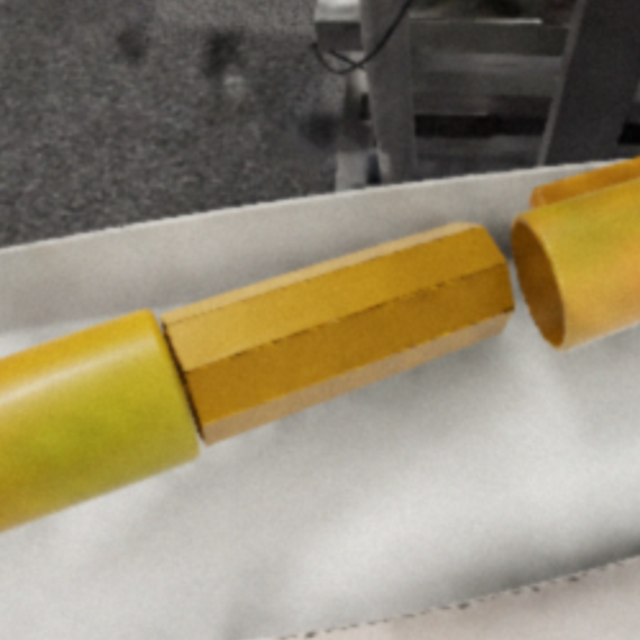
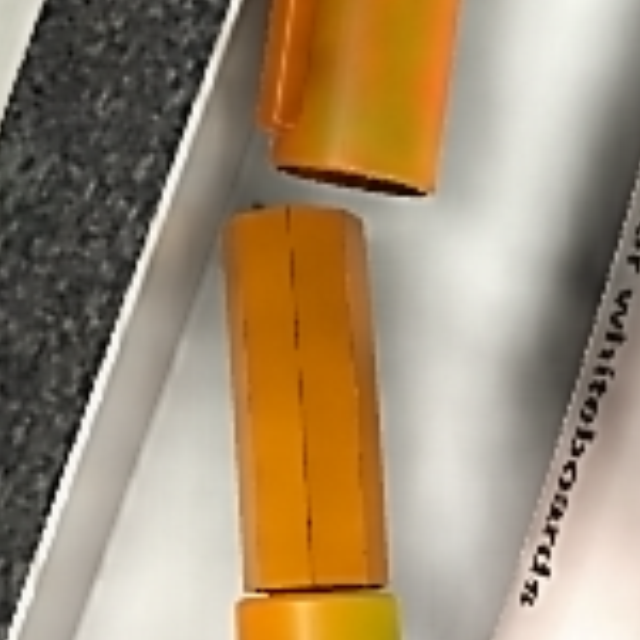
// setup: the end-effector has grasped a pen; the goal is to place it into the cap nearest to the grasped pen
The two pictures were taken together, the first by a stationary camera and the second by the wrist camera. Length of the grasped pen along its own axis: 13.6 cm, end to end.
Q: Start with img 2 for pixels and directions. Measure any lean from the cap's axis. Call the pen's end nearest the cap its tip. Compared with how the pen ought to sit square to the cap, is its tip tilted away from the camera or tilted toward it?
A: Away from the camera

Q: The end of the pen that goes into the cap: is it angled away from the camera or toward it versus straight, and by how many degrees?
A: Away from the camera, 12°

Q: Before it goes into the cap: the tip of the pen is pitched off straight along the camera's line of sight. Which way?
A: Away from the lens

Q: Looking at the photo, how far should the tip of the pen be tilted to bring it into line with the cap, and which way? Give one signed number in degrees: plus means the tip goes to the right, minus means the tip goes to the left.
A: 13°

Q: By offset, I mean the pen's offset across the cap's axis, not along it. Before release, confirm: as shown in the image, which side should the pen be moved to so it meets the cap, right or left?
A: Right

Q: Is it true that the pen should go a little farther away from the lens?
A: No

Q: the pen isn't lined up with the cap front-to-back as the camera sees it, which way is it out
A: back, away from the camera
